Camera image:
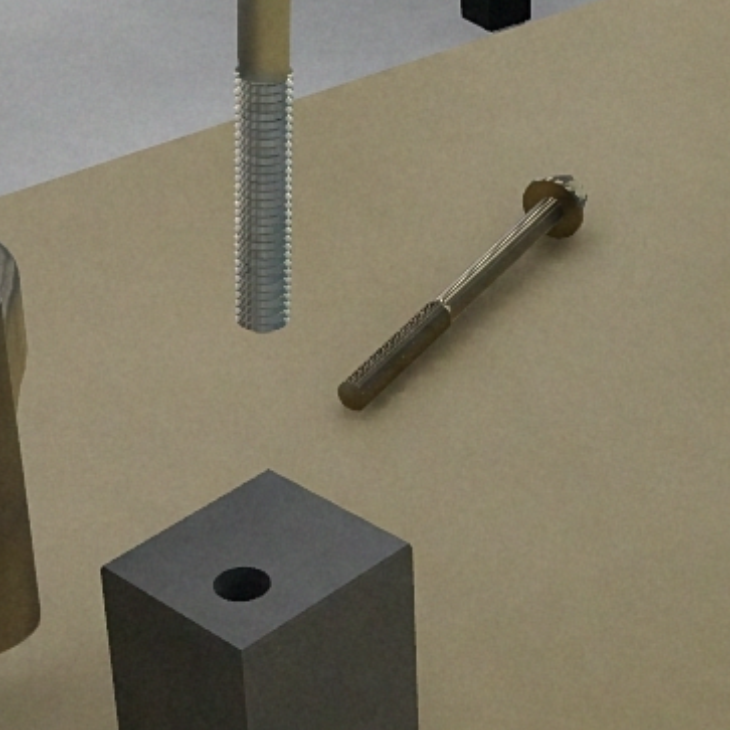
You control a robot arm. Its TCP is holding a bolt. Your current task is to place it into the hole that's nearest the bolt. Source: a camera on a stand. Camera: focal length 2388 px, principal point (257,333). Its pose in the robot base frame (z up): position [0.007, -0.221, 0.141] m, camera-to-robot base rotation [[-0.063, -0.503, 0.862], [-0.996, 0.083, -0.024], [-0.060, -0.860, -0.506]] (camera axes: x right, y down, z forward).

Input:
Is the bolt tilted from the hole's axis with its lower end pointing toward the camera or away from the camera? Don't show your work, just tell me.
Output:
Away
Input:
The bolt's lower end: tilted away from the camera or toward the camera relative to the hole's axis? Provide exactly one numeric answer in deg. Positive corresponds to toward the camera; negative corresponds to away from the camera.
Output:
-2
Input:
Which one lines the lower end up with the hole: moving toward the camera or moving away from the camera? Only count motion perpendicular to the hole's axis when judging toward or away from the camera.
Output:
Away
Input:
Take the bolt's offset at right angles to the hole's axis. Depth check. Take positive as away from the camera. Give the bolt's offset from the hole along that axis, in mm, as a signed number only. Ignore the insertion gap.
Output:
-2
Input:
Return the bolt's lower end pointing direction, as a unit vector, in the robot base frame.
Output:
[0.03, 0.06, -1.00]
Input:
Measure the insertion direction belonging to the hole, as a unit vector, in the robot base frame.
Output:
[0.00, 0.00, -1.00]
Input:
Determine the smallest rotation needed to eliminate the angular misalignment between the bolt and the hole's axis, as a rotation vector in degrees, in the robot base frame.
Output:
[-3, 2, 0]
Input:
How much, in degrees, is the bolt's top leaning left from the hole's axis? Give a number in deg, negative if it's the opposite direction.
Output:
-4
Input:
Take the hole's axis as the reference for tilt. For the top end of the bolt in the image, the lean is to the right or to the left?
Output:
right
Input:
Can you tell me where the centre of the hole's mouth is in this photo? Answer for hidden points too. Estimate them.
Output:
(241,584)
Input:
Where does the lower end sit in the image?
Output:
(262,324)
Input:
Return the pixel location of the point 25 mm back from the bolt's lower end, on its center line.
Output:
(263,61)
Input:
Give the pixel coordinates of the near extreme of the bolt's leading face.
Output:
(263,338)
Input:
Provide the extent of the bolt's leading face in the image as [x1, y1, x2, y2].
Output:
[235, 309, 290, 338]
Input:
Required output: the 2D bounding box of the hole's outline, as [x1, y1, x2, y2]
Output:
[212, 566, 271, 601]
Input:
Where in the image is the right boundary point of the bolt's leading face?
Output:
(290,323)
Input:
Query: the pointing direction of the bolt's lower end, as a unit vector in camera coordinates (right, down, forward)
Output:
[0.00, 0.85, 0.53]
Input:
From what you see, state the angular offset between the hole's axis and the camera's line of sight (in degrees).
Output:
54°
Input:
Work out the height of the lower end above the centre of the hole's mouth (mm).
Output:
29 mm
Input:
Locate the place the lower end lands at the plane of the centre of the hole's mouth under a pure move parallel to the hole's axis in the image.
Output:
(281,596)
